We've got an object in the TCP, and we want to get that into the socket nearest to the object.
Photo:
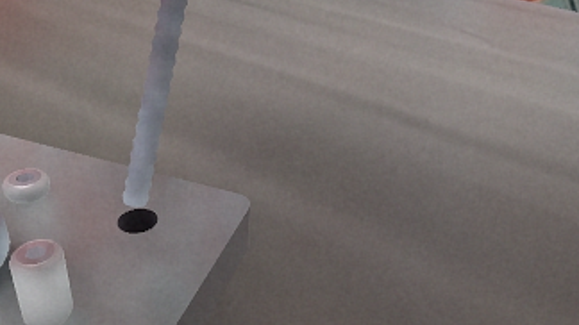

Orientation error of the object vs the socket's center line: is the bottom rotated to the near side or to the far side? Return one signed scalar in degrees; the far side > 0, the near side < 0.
-16
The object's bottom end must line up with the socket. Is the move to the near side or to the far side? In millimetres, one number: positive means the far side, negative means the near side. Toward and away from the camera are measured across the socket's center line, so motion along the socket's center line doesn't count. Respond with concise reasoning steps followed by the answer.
Bottom at (134, 203), socket at (137, 220)
Gap along the axis ≈ 8.3 mm
Pushed straight in, it lands at (138, 249)
Its miss has a component of 28.7 px to the near side
Scale that way ≈ 4.39 px/mm
Offset = 28.7 / 4.39 = 6.5 mm
So: 6.5
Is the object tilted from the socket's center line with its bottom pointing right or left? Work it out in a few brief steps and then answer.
Bottom at (134, 203)
20 mm back along its center line: (162, 57)
If it were straight, that would be at (122, 65)
The difference has a component of 42.9 px right
At about 8.5 px/mm, that's 42.9 / 8.5 = 5.0 mm
Its back end leans asin(5.0 / 20) = 14° that way, so its bottom points left
So: Left
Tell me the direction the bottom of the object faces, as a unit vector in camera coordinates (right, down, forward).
[-0.23, 0.96, 0.15]
